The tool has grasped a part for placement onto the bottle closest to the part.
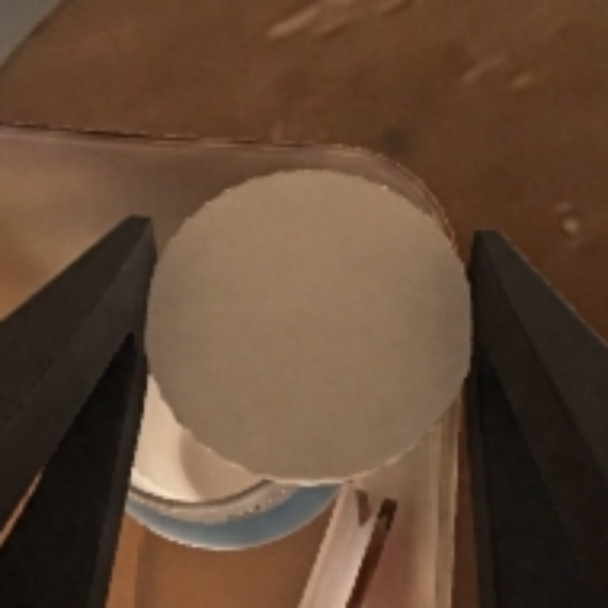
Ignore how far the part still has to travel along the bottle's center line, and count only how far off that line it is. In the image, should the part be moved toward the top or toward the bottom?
Bottom
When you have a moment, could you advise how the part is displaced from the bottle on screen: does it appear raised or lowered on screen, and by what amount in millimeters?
Raised, 7.2 mm
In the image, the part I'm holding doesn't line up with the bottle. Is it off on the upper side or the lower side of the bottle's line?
upper
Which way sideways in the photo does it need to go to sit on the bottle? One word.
left
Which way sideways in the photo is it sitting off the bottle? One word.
right
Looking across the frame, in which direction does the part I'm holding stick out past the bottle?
To the right.
